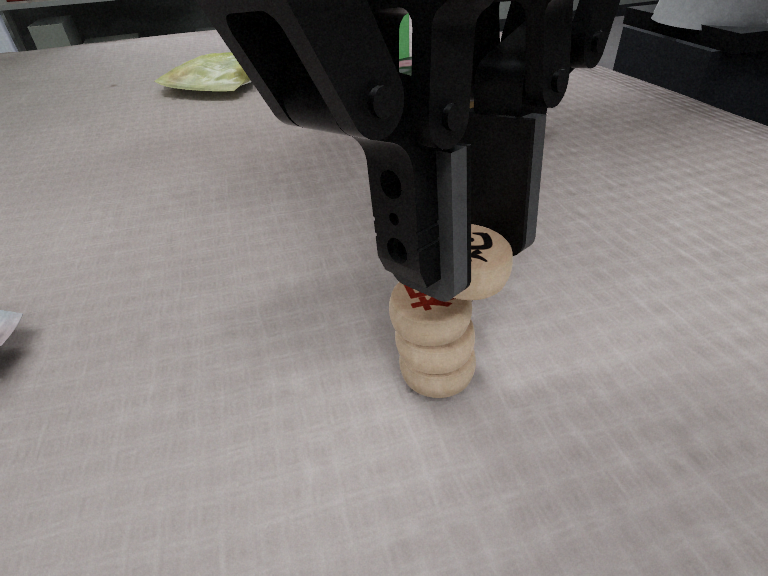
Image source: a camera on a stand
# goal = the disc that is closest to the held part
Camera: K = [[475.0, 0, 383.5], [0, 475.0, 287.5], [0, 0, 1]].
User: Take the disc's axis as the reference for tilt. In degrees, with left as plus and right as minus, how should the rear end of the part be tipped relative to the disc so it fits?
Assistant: +4°

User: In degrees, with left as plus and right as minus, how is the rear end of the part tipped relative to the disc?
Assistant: -4°

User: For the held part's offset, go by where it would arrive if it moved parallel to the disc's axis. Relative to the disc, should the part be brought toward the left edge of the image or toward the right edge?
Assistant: It should be brought toward the left edge.
